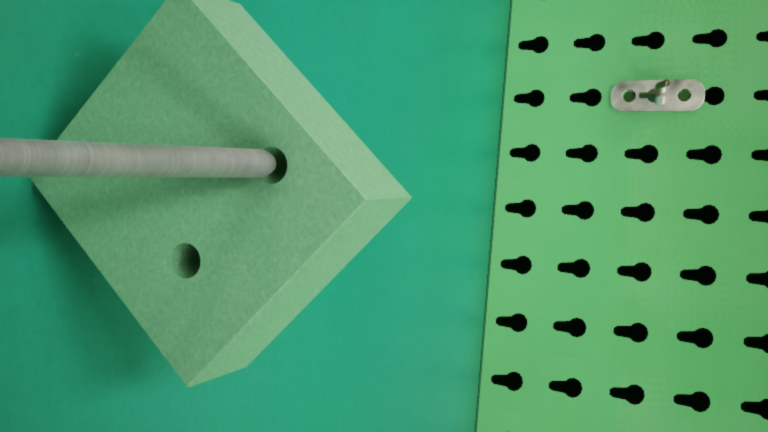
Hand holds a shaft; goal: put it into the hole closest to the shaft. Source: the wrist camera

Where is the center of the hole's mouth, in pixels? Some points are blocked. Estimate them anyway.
(270, 165)
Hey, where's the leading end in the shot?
(268, 163)
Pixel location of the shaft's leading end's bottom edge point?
(268, 174)
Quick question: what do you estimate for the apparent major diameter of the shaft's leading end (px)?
23 px
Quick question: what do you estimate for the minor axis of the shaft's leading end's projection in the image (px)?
18 px
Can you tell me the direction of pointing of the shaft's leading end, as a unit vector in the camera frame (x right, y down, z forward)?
[0.52, -0.03, 0.85]
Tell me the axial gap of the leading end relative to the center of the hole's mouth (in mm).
2.3 mm
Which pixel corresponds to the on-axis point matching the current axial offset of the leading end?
(266, 165)
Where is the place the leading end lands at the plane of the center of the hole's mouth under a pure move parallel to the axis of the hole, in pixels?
(272, 163)
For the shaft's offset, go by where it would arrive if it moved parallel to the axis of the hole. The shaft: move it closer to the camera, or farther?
Farther
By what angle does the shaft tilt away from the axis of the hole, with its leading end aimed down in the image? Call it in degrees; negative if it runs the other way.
-0.4
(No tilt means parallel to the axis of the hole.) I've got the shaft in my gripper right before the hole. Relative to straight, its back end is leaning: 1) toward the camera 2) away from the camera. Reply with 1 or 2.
2
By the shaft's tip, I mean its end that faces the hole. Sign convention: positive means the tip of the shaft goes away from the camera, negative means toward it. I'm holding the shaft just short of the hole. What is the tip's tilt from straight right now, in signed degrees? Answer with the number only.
-8.5
